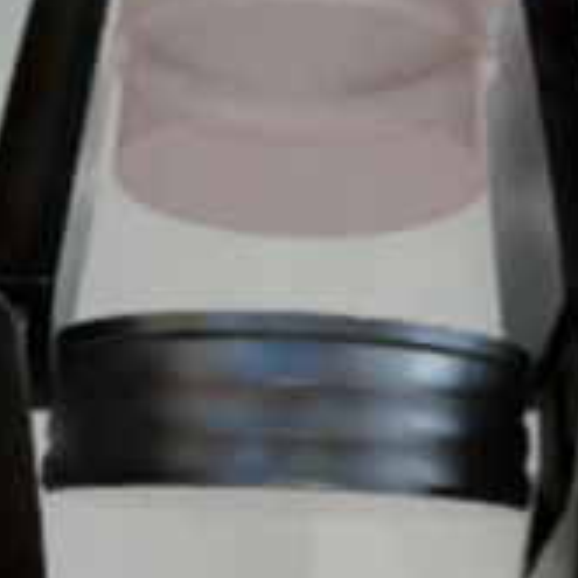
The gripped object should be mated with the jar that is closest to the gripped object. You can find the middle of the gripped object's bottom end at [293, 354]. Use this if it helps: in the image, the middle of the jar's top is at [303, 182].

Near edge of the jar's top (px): [308, 111]
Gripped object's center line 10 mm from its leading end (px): [284, 479]
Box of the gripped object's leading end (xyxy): [49, 309, 533, 387]
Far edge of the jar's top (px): [300, 238]
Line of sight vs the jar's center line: 72 deg
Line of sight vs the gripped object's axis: 82 deg
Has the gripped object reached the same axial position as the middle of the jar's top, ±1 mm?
No
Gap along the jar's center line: 1.59 cm
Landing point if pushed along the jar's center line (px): [304, 180]
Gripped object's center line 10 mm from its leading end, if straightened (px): [286, 479]
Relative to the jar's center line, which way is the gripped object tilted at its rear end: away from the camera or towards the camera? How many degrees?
Away, 4 deg
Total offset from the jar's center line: 0.06 cm
